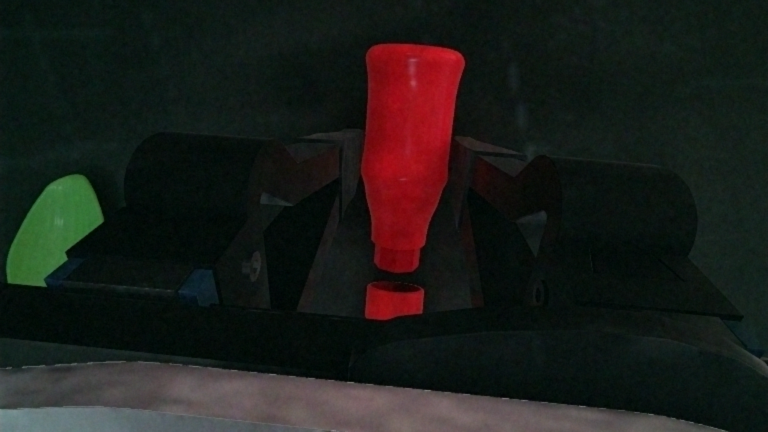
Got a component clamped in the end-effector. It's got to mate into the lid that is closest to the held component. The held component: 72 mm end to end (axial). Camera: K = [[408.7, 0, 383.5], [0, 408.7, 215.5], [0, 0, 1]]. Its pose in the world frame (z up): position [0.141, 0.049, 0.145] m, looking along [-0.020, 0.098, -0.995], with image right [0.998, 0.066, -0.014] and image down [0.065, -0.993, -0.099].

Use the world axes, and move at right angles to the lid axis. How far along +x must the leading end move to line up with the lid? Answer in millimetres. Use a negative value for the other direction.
+1
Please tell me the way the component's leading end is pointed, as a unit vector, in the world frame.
[-0.02, -0.92, -0.38]
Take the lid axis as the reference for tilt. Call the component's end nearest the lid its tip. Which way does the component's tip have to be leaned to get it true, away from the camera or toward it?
Toward
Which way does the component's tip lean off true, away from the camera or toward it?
Away
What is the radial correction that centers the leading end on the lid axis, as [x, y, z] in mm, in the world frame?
[0.5, 0.0, -0.1]
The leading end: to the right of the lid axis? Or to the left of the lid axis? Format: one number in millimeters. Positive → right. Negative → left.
-1
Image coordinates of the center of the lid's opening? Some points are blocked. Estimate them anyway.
[395, 286]
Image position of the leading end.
[396, 263]
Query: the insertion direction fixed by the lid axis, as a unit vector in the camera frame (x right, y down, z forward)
[-0.08, 1.00, 0.03]
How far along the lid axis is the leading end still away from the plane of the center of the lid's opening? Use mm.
8 mm
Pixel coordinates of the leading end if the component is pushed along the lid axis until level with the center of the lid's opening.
[394, 286]
